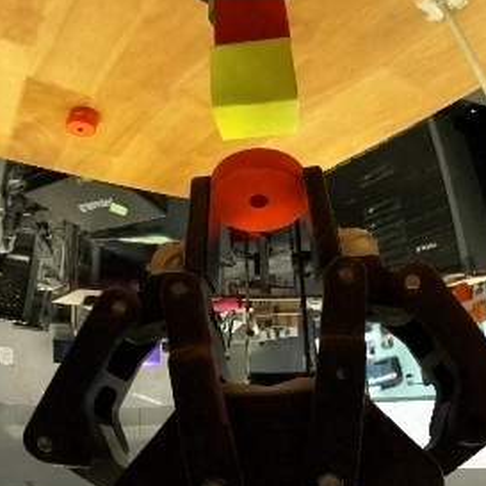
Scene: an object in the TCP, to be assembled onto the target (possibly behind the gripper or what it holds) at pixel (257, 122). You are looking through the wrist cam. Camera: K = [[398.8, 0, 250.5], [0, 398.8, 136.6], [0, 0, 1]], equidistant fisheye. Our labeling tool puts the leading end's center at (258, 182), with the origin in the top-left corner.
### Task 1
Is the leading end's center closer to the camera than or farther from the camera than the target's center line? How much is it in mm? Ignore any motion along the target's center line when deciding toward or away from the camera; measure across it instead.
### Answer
closer, 2.2 mm
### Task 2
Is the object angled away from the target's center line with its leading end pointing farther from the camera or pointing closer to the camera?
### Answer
farther
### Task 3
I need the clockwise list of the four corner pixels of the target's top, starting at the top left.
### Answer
(210, 108), (299, 98), (298, 133), (222, 142)
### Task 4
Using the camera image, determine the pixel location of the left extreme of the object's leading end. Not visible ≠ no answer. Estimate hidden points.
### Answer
(210, 185)
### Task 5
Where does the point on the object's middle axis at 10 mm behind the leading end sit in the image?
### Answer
(259, 202)
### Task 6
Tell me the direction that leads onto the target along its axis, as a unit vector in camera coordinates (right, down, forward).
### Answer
[-0.07, -0.88, 0.48]
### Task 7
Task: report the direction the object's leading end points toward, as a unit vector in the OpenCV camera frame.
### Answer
[-0.03, -0.65, 0.76]
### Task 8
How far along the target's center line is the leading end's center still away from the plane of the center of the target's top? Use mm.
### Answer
27.3 mm
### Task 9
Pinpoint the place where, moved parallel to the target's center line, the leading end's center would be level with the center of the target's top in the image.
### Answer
(253, 119)
